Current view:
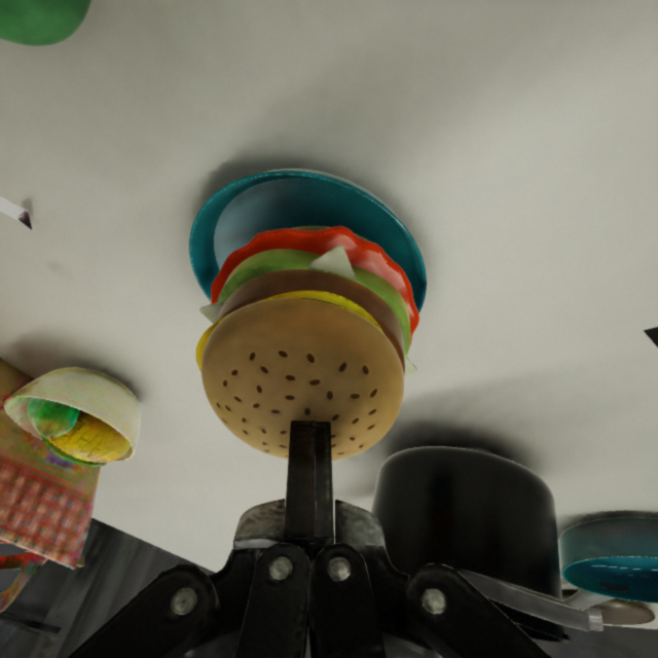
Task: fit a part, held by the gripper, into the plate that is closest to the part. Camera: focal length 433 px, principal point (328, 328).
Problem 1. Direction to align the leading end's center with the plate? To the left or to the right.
Left
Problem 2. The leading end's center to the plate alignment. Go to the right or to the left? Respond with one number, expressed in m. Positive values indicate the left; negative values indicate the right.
+0.0084
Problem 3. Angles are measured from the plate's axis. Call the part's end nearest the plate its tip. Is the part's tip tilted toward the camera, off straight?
No.
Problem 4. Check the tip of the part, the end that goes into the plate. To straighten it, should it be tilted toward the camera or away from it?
Toward the camera
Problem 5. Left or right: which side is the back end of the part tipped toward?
Right
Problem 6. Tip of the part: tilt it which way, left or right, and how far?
3° to the right
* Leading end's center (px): (320, 301)
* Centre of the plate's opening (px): (304, 283)
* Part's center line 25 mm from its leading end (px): (312, 342)
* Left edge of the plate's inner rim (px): (191, 247)
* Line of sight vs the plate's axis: 45°
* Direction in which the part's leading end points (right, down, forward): [0.10, -0.64, 0.76]
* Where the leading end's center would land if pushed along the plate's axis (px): (323, 289)
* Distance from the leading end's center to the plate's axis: 0.0084 m
